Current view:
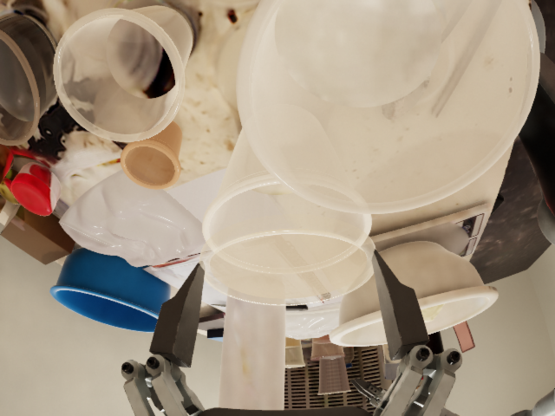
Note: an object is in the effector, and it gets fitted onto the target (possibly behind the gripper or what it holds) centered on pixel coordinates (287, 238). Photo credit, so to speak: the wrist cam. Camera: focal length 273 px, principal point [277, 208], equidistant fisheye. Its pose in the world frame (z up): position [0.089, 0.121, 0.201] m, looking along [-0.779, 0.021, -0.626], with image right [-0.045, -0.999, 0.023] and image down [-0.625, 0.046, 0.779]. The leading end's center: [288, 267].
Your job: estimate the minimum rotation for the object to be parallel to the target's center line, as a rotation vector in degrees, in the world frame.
[1, 0, 0]

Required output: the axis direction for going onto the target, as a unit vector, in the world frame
[0.00, 0.00, -1.00]

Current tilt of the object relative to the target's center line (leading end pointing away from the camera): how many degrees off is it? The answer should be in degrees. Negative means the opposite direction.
0.0

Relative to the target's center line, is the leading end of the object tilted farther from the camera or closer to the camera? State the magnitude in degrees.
0.0 deg

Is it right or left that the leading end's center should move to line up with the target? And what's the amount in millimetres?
0.4 mm right

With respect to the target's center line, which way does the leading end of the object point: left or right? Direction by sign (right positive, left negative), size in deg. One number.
0.9
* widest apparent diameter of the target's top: 170 px
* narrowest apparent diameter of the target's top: 96 px
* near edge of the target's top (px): [284, 178]
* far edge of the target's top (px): [289, 274]
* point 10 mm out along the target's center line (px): [288, 252]
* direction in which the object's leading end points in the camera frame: [-0.01, -0.78, 0.63]
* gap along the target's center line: 20.0 mm
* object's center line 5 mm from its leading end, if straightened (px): [288, 274]
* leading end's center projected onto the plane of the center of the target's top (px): [287, 239]
